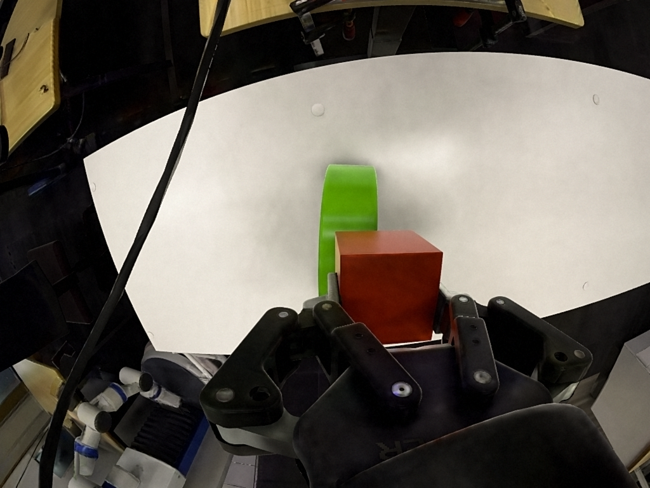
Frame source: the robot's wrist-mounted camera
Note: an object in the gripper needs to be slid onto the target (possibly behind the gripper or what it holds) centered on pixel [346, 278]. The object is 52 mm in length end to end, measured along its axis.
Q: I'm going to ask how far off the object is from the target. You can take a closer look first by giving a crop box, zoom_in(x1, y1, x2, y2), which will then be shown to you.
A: zoom_in(310, 140, 500, 330)
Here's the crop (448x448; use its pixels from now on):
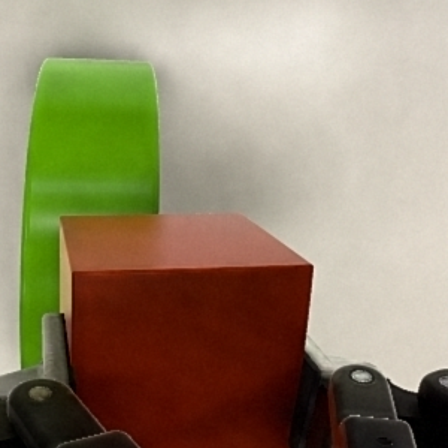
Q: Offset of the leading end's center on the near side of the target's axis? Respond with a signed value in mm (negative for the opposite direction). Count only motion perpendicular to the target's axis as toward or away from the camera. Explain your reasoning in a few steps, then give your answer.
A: Leading end at (149, 302), target at (85, 327)
Gap along the axis ≈ 9.3 mm
Pushed straight on, it lands at (148, 288)
Its miss has a component of 38.7 px to the near side
Scale that way ≈ 3.02 px/mm
Offset = 38.7 / 3.02 = 12.8 mm
So: 12.8
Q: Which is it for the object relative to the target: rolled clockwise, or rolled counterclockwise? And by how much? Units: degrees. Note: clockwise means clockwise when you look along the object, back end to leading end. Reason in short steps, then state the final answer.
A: Across its leading end, its midline runs from (59, 304) to (236, 299)
Matched to the target, that would run from (59, 302) to (235, 301)
So it's rolled about 2° counterclockwise
So: counterclockwise, 2°
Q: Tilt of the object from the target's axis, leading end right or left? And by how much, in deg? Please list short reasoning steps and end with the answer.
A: Leading end at (149, 302)
50 mm back along its center line: (188, 380)
If it were straight, that would be at (159, 404)
The difference has a component of 28.3 px right
At about 4.65 px/mm, that's 28.3 / 4.65 = 6.1 mm
Its back end leans asin(6.1 / 50) = 7° that way, so its leading end points left
So: left, 7°
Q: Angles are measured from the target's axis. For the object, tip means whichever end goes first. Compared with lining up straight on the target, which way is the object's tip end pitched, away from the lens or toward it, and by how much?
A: Away from the lens, 7°
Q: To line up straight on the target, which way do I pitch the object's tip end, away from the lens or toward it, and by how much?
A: Toward the lens, 7°
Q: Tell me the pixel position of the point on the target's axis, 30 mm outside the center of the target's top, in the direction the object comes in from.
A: (80, 381)
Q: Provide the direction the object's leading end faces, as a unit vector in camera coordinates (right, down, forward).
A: [-0.01, -0.25, 0.97]
